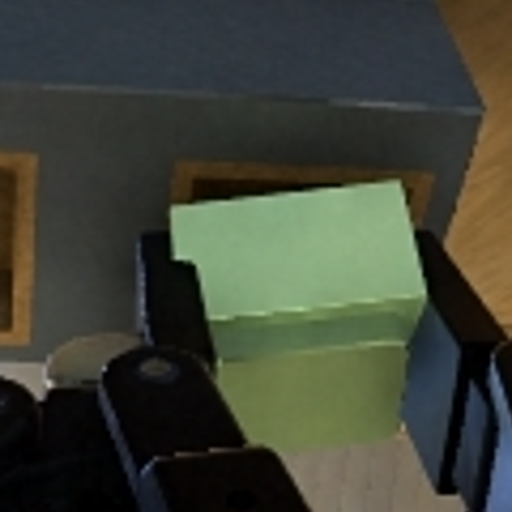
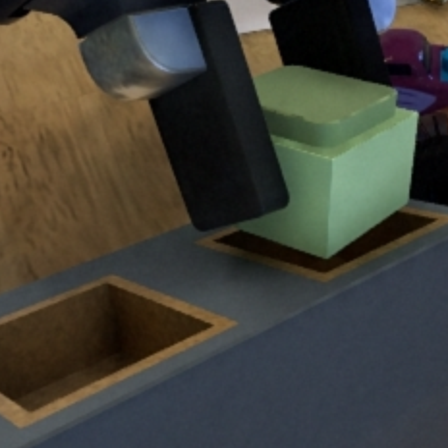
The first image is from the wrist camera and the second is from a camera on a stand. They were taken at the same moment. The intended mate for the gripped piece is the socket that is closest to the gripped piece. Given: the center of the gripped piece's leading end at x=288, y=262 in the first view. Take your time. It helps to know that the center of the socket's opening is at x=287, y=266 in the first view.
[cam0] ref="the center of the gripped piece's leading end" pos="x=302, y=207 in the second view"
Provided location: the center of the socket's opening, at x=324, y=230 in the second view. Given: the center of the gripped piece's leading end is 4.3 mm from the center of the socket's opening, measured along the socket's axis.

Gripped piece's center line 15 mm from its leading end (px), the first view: x=301, y=349
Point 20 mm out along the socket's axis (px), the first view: x=304, y=363
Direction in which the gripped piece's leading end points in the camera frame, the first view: [0.01, -0.77, 0.64]
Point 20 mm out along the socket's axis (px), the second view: x=314, y=131
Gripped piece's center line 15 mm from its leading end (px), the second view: x=305, y=136
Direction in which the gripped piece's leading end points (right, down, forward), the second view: [-0.05, 0.86, 0.52]
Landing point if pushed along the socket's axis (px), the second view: x=304, y=228
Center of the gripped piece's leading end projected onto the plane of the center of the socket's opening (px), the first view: x=284, y=243
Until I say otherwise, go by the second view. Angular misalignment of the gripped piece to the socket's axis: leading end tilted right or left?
Left
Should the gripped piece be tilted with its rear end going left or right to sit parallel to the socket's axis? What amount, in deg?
8.4° left
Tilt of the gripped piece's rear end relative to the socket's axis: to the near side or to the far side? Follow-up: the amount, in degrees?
7.0° to the near side
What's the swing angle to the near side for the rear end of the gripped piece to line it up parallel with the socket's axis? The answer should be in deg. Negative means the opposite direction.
-7.0
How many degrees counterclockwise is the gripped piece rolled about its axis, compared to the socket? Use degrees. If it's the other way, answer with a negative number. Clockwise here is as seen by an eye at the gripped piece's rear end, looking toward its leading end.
12.5
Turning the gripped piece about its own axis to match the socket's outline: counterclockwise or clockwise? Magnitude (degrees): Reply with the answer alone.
12.5° clockwise
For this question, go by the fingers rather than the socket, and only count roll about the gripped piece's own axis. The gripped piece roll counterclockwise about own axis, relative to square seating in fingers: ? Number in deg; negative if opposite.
9.3
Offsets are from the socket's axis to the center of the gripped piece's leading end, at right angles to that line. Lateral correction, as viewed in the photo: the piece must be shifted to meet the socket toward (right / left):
Right
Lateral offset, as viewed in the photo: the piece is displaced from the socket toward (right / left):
Left
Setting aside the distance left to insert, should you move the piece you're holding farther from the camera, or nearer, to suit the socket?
Nearer
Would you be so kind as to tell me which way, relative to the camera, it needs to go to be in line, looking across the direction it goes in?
Toward the camera
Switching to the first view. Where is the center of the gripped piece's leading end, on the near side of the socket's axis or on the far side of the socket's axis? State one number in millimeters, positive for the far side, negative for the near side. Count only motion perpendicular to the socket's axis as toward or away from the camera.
-4.8
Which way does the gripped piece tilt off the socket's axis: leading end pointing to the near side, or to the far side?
Near side
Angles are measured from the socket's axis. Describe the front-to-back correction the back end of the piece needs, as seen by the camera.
Leaning toward the camera
